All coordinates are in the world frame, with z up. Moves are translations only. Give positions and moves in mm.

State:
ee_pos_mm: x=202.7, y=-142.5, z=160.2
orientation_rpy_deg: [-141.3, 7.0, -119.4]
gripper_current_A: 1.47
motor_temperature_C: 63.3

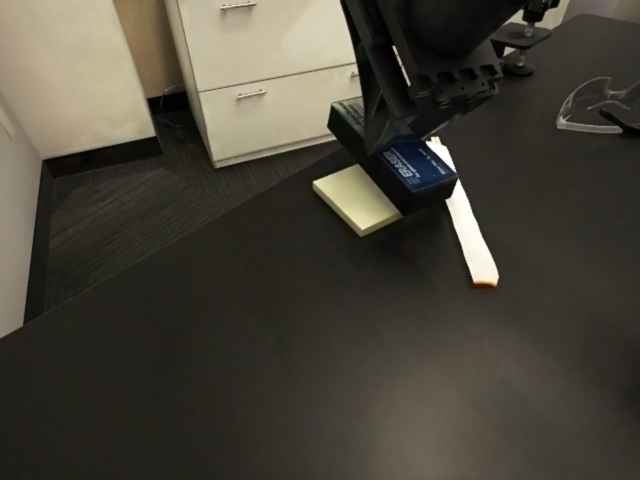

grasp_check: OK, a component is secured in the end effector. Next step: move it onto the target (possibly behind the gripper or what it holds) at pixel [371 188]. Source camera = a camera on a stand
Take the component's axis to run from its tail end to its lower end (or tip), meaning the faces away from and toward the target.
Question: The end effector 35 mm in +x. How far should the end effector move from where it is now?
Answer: x=35.0, y=0.0, z=0.0
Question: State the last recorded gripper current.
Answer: 1.47 A
